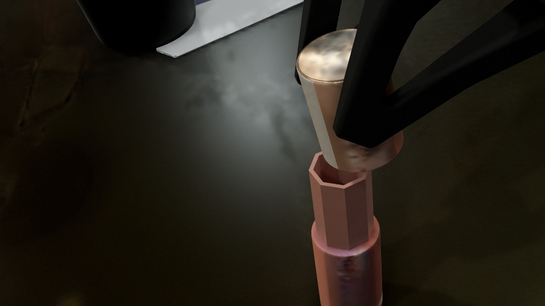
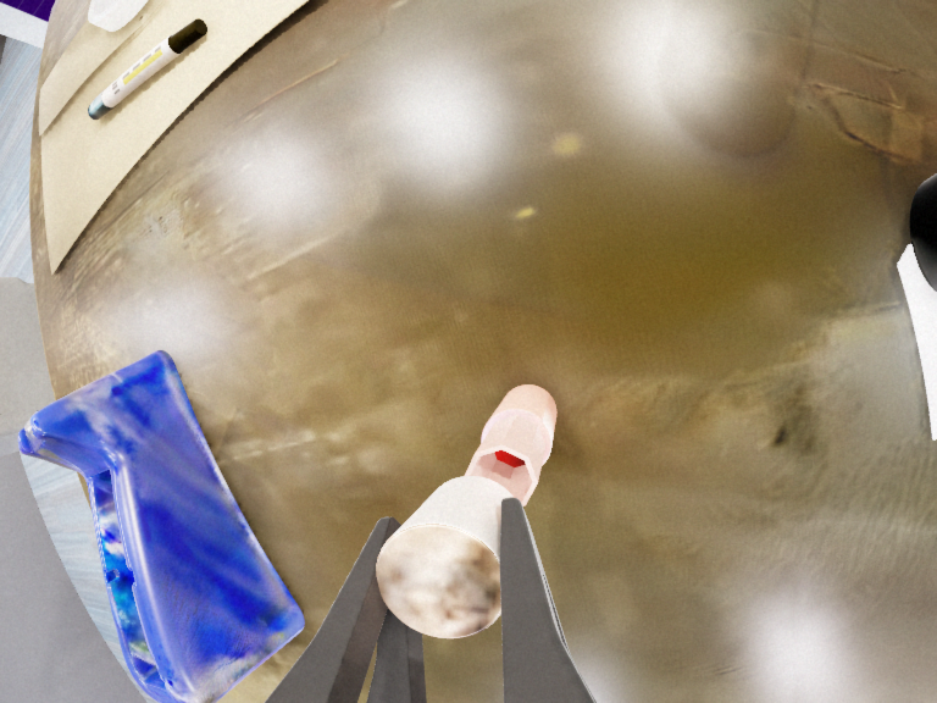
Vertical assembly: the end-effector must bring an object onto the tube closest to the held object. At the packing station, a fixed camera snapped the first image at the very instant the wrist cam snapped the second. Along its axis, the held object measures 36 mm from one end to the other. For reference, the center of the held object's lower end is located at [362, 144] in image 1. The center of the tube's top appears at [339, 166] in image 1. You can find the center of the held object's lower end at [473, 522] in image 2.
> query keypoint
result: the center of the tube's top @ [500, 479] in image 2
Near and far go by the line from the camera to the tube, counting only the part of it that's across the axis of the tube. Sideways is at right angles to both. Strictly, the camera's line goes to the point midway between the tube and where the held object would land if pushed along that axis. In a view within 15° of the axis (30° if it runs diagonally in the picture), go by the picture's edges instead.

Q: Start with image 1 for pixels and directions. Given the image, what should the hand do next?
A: Swing the object's rear end 8.2 deg right, pivoting on its leading end. Move the object 8 mm left and 4 mm to the far side. Then push it straight on.
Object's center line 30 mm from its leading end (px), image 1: [343, 69]
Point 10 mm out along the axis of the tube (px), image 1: [337, 144]
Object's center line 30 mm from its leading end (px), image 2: [446, 572]
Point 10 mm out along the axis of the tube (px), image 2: [494, 494]
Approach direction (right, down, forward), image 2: [0.23, -0.12, 0.97]
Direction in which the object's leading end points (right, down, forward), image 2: [0.19, 0.02, 0.98]
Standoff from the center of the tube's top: 13 mm
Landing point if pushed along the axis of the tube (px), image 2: [483, 501]
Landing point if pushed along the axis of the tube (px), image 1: [364, 172]
